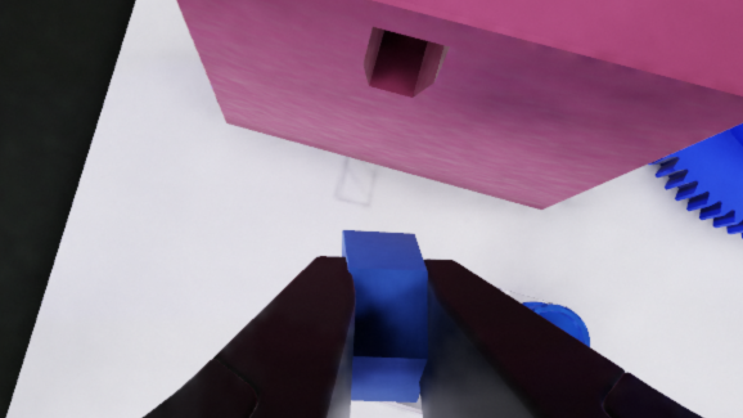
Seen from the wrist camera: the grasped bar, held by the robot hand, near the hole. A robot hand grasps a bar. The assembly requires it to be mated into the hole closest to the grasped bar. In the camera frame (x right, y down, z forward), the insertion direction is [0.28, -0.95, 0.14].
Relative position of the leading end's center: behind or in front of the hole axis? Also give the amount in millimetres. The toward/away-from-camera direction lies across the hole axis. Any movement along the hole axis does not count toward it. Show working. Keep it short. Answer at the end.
Leading end at (379, 229), hole at (400, 67)
Gap along the axis ≈ 22.4 mm
Pushed straight in, it lands at (423, 66)
Its miss has a component of 6.5 px toward the viewer
Scale that way ≈ 2.21 px/mm
Offset = 6.5 / 2.21 = 2.9 mm
Final answer: 2.9 mm in front
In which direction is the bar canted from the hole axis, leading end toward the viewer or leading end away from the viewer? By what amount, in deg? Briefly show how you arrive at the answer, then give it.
If it were straight, the bar would be seen about 84° from end-on
It's seen about 83° from end-on
Its rear end leans 84 - 83 = 1° toward the viewer, so its leading end points away from the viewer
Final answer: 1° away
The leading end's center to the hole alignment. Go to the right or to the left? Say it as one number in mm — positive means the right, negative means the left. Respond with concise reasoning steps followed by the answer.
Leading end at (379, 229), hole at (400, 67)
Gap along the axis ≈ 22.4 mm
Pushed straight in, it lands at (423, 66)
Its miss has a component of 21.4 px to the right
Scale that way ≈ 7.54 px/mm
Offset = 21.4 / 7.54 = 2.8 mm
Final answer: -2.8
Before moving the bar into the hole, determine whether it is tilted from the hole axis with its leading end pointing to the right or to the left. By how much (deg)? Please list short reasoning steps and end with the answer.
Leading end at (379, 229)
20 mm back along its center line: (379, 390)
If it were straight, that would be at (337, 383)
The difference has a component of 41.9 px to the right
At about 8.13 px/mm, that's 41.9 / 8.13 = 5.2 mm
Its rear end leans asin(5.2 / 20) = 15° that way, so its leading end points to the left
Final answer: 15° left
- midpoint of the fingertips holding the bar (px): (373, 299)
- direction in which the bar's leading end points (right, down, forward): [0.02, -0.98, 0.19]
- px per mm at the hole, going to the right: 7.4
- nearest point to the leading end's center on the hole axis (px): (357, 226)
